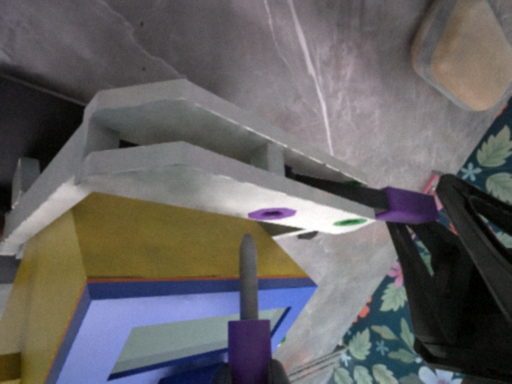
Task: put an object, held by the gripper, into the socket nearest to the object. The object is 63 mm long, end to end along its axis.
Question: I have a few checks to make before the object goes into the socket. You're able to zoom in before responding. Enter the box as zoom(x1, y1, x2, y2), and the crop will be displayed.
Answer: zoom(160, 170, 310, 320)
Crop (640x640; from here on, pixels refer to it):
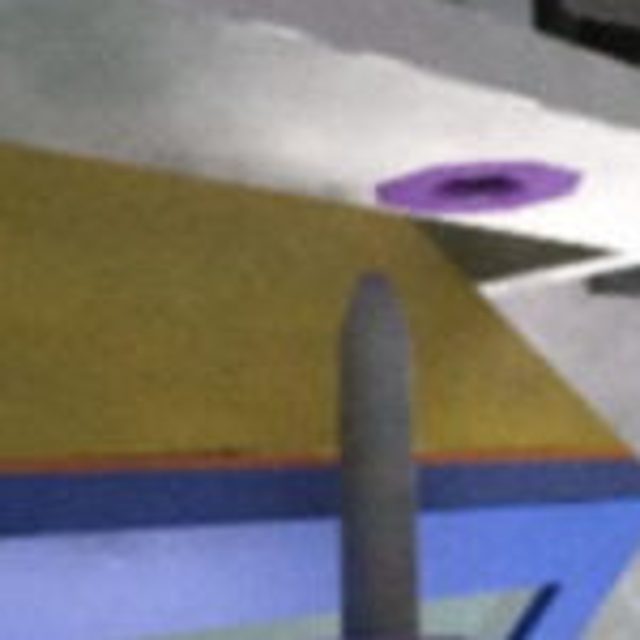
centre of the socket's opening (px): x=477, y=189
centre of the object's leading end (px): x=372, y=273
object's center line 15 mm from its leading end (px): x=376, y=458
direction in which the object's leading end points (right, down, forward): [-0.03, -0.91, 0.41]
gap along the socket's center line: 6.1 mm
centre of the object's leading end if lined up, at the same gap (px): x=483, y=262
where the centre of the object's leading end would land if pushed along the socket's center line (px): x=369, y=201
